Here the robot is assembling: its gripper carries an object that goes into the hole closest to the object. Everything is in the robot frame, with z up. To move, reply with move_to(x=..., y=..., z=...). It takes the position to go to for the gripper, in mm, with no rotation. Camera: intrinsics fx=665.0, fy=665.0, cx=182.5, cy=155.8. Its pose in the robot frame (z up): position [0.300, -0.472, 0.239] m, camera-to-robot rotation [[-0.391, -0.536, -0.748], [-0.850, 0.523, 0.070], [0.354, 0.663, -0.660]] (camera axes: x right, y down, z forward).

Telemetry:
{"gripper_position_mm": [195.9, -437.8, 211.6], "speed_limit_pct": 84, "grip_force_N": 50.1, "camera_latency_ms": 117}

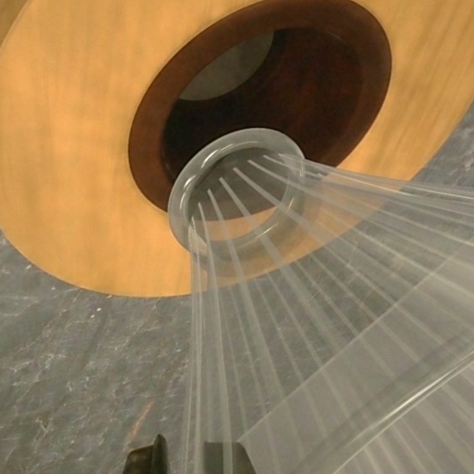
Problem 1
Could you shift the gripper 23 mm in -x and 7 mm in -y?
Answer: move_to(x=172.9, y=-444.8, z=211.6)
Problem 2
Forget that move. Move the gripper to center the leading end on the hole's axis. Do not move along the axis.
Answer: move_to(x=205.0, y=-451.2, z=211.6)
